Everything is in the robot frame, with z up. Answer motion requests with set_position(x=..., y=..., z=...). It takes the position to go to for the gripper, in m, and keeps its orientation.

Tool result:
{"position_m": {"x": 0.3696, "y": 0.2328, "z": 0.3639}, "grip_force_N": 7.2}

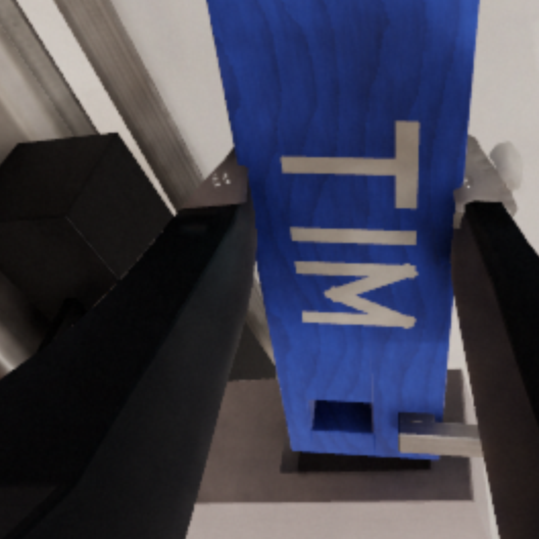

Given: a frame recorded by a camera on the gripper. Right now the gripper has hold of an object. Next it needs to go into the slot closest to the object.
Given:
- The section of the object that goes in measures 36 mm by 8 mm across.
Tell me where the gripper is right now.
{"x": 0.3696, "y": 0.2328, "z": 0.3639}
